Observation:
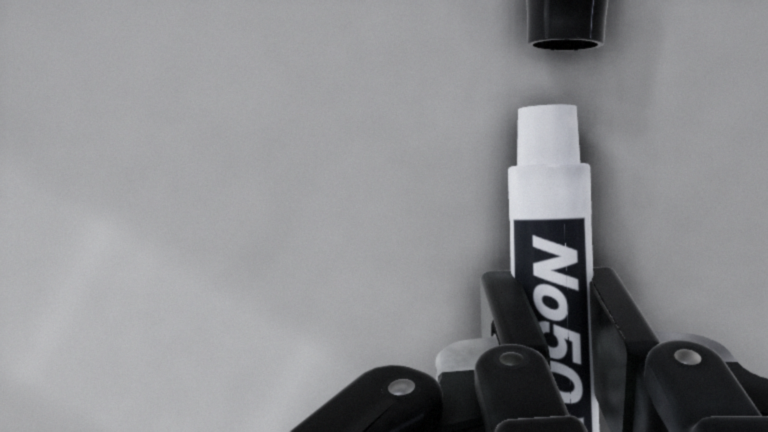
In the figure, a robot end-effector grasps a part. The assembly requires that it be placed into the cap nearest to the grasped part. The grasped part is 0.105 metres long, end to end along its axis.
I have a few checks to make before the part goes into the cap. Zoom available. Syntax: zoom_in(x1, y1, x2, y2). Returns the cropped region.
zoom_in(340, 0, 710, 370)
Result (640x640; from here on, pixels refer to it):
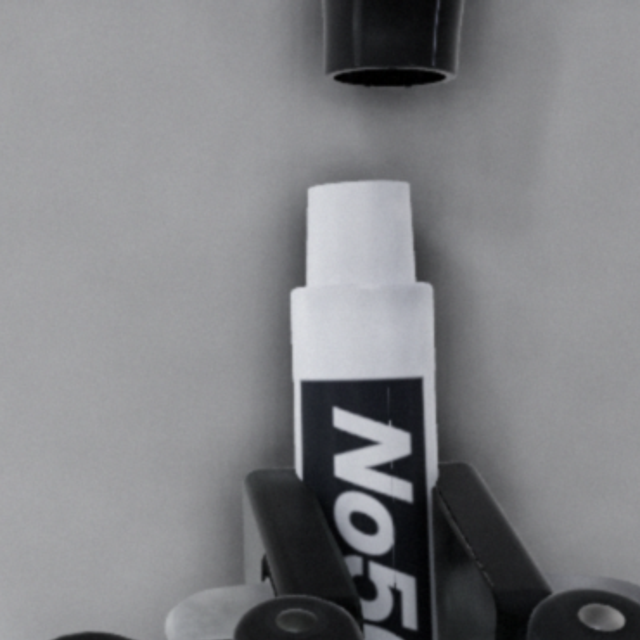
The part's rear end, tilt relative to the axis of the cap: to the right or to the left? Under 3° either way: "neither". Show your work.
Leading end at (358, 187)
50 mm back along its center line: (369, 597)
If it were straight, that would be at (340, 594)
The difference has a component of 28.9 px to the right
At about 8.33 px/mm, that's 28.9 / 8.33 = 3.5 mm
Its rear end leans asin(3.5 / 50) = 4° that way, so its leading end points to the left
So: Right
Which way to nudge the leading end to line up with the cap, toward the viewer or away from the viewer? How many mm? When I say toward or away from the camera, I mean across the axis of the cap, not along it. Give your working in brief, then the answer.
Leading end at (358, 187), cap at (389, 77)
Gap along the axis ≈ 13.1 mm
Pushed straight in, it lands at (362, 78)
Its miss has a component of 0.2 px away from the viewer
Scale that way ≈ 1.39 px/mm
Offset = 0.2 / 1.39 = 0.1 mm
So: 0.1 mm toward
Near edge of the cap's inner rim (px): (390, 68)
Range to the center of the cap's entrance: 17.0 cm
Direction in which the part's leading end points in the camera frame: [-0.03, -1.00, -0.02]
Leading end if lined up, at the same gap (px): (384, 187)
